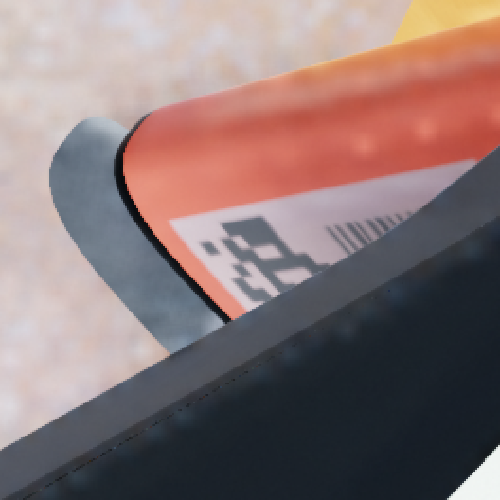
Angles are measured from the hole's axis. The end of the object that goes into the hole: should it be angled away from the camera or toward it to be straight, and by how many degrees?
Toward the camera, 8°
